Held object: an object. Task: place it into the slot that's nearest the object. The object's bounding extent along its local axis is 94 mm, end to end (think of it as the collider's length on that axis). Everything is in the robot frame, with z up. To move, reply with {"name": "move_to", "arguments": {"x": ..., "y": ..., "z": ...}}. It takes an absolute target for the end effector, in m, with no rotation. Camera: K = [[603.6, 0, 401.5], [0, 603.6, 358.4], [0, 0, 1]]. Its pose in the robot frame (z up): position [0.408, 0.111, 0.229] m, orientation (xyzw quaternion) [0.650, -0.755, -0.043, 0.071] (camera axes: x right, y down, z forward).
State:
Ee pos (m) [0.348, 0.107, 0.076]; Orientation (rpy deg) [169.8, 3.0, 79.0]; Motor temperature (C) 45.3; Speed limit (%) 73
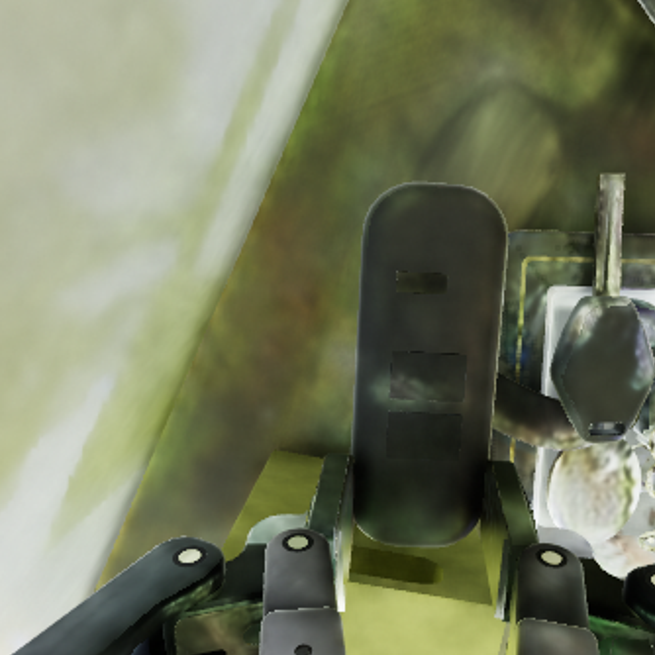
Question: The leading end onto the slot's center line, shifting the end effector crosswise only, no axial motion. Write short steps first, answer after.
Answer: Now at [0.348, 0.107, 0.076]
Move by [0.003, 0.009, -0.001]
x: 0.348 + 0.003 = 0.351
y: 0.107 + 0.009 = 0.116
z: 0.076 - 0.001 = 0.075
So: {"name": "move_to", "arguments": {"x": 0.351, "y": 0.116, "z": 0.075}}
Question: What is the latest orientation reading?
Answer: [169.8, 3.0, 79.0]
